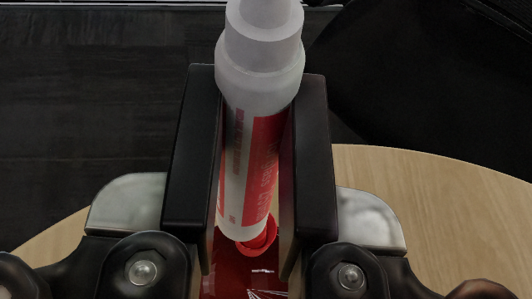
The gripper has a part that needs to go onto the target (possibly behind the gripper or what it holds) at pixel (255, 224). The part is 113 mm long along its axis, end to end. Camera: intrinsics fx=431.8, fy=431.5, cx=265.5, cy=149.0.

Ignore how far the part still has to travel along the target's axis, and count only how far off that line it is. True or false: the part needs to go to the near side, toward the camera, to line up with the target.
False

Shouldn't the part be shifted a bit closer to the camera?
No

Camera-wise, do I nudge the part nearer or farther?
farther

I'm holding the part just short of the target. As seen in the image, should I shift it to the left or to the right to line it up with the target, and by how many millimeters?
To the right, 5.5 mm

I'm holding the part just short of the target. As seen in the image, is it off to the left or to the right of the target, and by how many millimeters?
To the left, 5.5 mm

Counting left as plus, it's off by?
5.5 mm

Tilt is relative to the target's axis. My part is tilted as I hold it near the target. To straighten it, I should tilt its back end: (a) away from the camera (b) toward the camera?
b

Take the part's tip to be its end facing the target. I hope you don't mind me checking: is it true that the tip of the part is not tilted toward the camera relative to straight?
No
